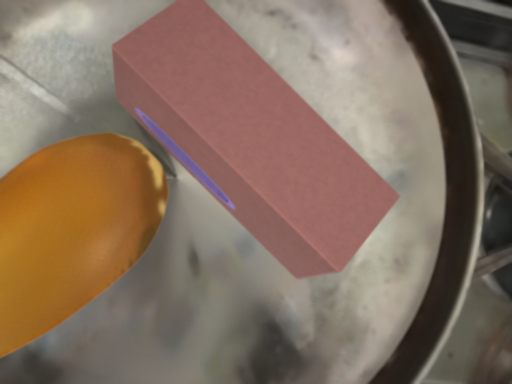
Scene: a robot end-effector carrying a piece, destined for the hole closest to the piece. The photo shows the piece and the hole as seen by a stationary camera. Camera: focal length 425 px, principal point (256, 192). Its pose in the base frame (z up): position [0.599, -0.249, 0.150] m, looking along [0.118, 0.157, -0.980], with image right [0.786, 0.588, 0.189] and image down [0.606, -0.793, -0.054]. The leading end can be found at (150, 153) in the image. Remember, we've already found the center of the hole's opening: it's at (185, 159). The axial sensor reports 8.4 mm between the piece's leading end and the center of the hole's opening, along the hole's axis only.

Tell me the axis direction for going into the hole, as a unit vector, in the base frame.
[0.15, 0.97, -0.21]

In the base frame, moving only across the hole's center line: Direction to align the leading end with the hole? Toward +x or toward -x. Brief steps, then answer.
Move toward the bottom of the picture ≈ 9.1 mm, along [0.98, -0.18, -0.11]
Move further from the camera ≈ 2.0 mm, along [-0.14, -0.19, -0.97]
x: 9.1 × 0.98 + 2.0 × -0.14 = 8.6 mm
Answer: +x

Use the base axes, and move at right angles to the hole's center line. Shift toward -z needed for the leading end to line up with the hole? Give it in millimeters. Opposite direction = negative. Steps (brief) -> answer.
Move toward the bottom of the picture ≈ 9.1 mm, along [0.98, -0.18, -0.11]
Move further from the camera ≈ 2.0 mm, along [-0.14, -0.19, -0.97]
z: 9.1 × -0.11 + 2.0 × -0.97 = -2.9 mm
Answer: 2.9

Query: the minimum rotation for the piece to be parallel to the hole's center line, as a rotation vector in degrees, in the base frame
[0, 0, 0]

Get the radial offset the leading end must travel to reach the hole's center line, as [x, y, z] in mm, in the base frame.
[8.6, -2.0, -3.0]

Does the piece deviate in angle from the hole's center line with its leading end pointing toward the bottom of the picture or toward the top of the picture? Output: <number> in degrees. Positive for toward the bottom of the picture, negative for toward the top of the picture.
0

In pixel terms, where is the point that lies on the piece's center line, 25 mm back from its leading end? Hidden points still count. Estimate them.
(89, 204)

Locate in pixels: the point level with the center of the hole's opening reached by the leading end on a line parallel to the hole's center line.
(168, 137)

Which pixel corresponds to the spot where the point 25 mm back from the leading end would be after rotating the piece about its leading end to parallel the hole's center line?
(89, 204)

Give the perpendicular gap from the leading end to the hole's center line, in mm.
9.3

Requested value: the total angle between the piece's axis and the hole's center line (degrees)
1
